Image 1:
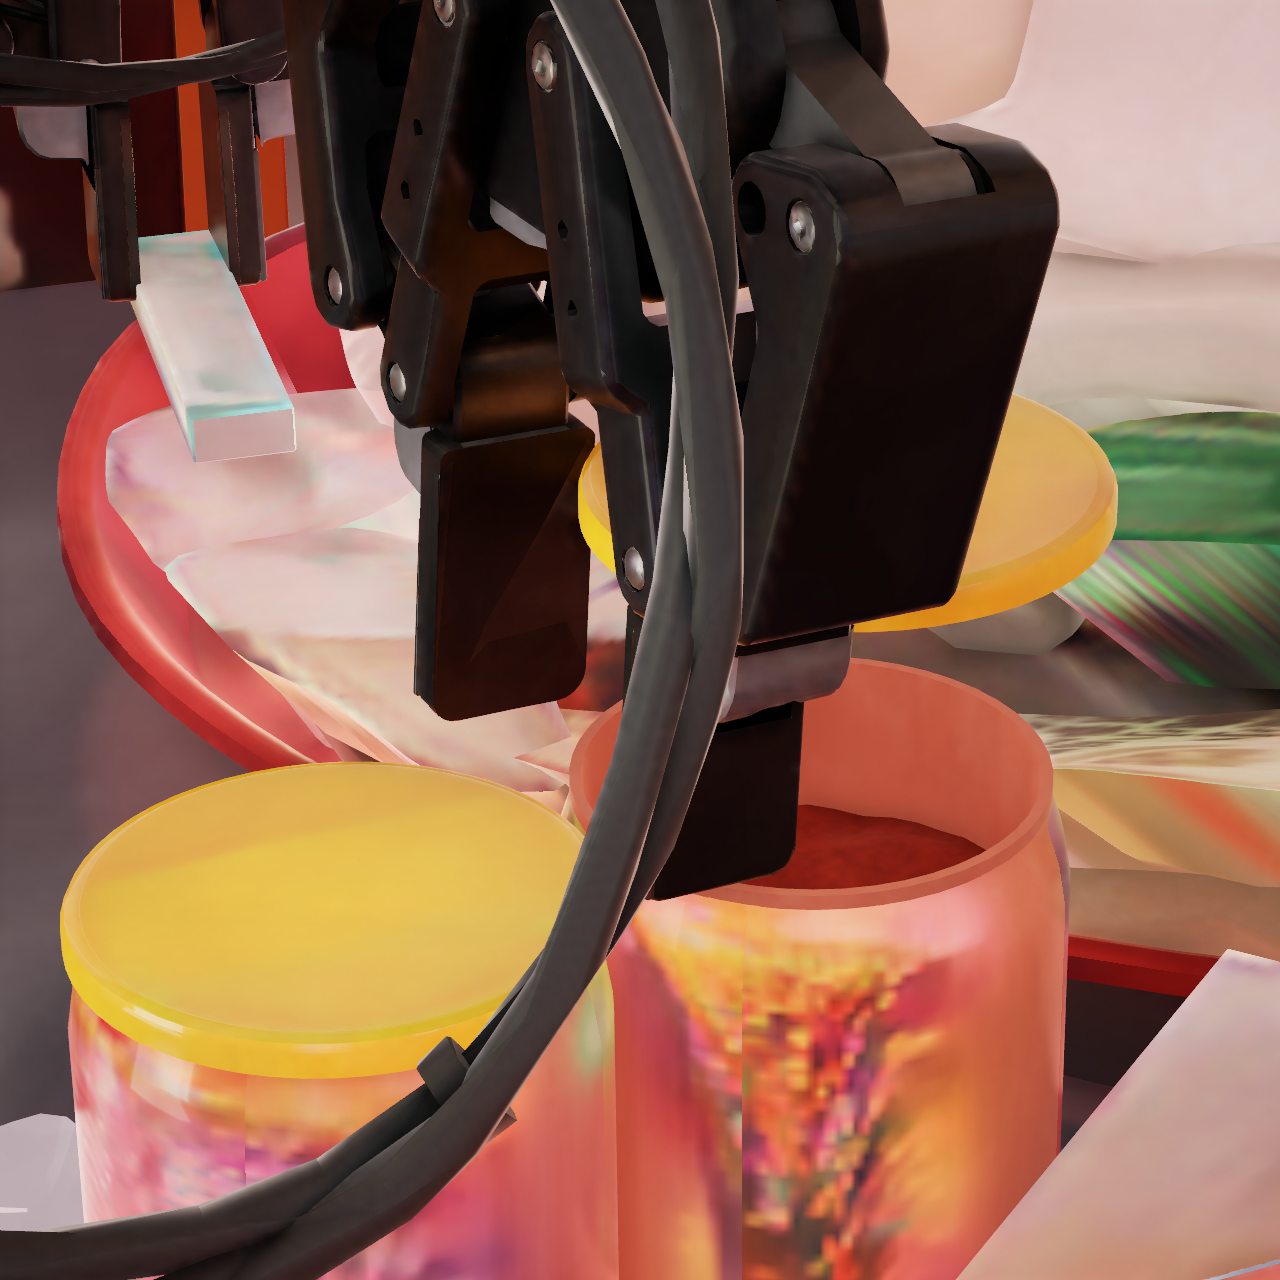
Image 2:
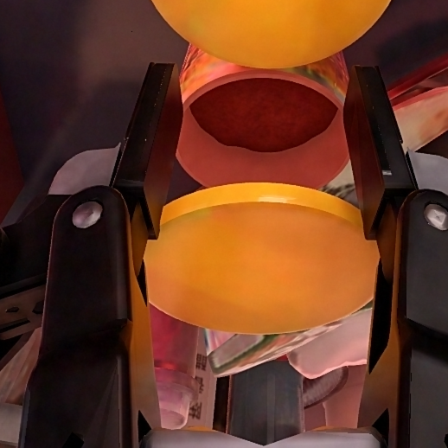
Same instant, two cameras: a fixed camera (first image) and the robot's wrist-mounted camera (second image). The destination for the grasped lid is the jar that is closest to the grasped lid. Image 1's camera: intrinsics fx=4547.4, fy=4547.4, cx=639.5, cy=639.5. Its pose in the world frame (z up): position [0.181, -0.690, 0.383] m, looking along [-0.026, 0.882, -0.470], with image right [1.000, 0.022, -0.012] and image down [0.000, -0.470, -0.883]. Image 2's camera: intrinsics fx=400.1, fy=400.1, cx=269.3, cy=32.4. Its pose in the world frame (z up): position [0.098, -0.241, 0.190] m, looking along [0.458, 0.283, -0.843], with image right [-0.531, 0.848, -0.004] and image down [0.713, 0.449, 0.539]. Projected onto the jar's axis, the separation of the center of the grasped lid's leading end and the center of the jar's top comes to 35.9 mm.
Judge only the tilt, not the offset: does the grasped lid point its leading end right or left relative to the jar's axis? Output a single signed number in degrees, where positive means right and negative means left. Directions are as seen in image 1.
+0.2
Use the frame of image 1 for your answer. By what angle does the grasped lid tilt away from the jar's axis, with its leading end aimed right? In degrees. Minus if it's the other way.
+0.2
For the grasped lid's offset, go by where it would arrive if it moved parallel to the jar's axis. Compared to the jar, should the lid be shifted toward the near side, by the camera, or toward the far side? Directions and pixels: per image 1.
Toward the near side, 2.3 mm.
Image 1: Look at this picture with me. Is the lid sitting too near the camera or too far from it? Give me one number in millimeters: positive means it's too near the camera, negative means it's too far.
-2.3 mm
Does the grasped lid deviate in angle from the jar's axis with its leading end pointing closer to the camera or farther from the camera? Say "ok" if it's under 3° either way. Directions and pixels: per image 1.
ok
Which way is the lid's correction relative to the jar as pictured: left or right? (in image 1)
Left
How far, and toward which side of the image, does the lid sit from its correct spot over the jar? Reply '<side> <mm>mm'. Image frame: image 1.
right 4.3mm
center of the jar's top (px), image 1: x=810, y=770
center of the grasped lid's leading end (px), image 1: x=847, y=508
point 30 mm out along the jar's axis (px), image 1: x=812, y=559
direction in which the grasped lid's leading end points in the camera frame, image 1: [0.02, 0.89, 0.46]
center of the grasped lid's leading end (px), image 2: x=259, y=261
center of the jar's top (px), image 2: x=263, y=145
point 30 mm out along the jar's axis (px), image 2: x=261, y=230
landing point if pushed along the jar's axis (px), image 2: x=262, y=155
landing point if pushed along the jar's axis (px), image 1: x=844, y=761
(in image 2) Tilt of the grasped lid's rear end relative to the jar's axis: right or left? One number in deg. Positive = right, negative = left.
+0.6
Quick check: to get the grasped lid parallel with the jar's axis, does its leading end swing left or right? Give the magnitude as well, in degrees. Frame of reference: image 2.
right, 0.6°
